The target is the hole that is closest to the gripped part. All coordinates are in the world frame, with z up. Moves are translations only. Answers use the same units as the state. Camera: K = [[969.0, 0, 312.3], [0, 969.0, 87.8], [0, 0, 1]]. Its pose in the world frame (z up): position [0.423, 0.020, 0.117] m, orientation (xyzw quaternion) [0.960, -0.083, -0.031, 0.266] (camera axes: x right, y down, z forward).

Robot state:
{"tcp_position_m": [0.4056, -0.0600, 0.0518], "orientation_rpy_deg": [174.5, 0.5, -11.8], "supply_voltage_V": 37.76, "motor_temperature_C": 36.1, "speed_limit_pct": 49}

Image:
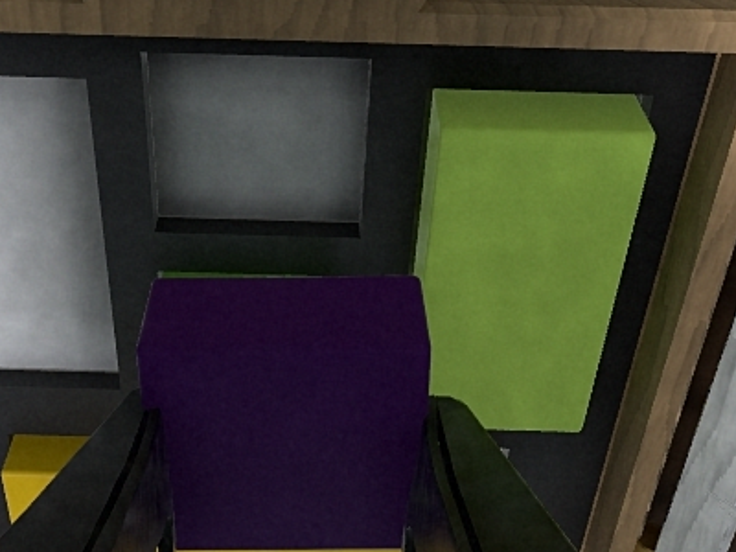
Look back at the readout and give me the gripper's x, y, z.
[0.4056, -0.0600, 0.0518]

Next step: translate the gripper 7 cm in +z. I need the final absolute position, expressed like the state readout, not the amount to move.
[0.4056, -0.0600, 0.1218]

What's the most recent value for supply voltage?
37.76 V

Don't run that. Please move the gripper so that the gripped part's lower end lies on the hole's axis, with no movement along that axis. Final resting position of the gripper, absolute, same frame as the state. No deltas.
[0.4009, -0.0541, 0.0518]
